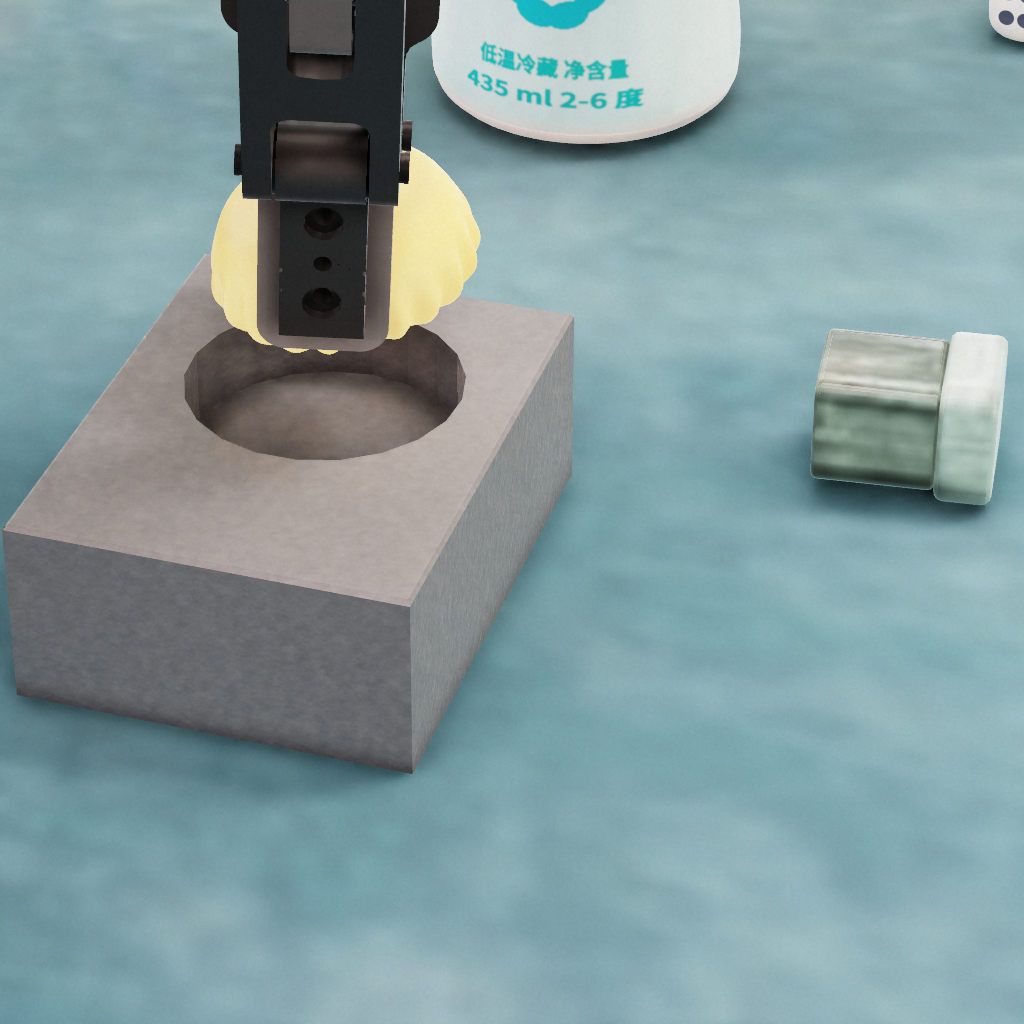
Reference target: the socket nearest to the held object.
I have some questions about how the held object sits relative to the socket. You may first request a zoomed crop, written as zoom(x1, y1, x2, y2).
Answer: zoom(70, 90, 690, 710)
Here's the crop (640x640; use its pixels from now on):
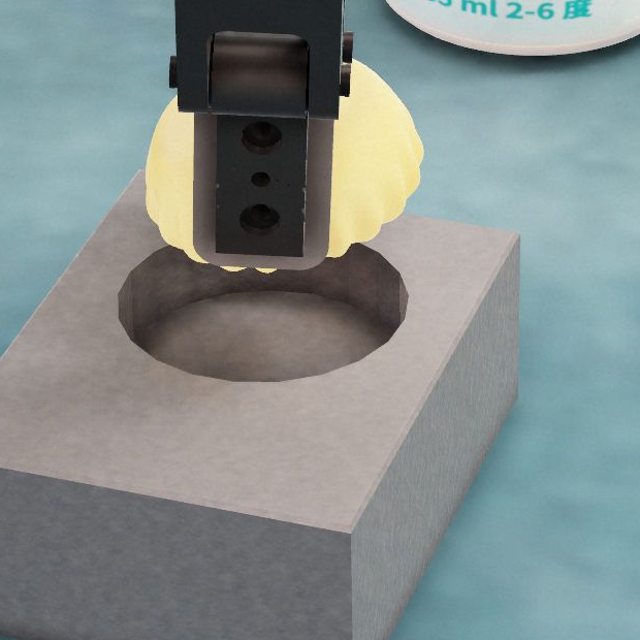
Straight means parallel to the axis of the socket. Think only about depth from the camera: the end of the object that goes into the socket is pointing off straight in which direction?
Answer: Away from the camera
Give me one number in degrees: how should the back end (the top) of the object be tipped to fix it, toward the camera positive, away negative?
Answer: -4°
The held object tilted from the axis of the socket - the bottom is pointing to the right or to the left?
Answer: right
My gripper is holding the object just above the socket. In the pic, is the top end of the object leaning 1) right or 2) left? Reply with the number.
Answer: 2
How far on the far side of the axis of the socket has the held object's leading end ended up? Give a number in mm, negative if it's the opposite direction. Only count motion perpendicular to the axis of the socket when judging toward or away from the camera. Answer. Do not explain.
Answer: +8
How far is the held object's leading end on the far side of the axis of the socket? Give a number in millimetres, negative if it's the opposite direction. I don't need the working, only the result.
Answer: +8
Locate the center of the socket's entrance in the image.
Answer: [262, 300]
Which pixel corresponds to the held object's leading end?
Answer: [289, 197]
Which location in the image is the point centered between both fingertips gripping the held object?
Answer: [268, 146]
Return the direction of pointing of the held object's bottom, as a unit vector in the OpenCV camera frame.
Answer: [0.17, 0.76, 0.62]
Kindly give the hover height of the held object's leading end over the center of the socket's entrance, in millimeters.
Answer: 15 mm
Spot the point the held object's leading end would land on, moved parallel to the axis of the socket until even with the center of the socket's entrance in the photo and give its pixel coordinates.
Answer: [291, 274]
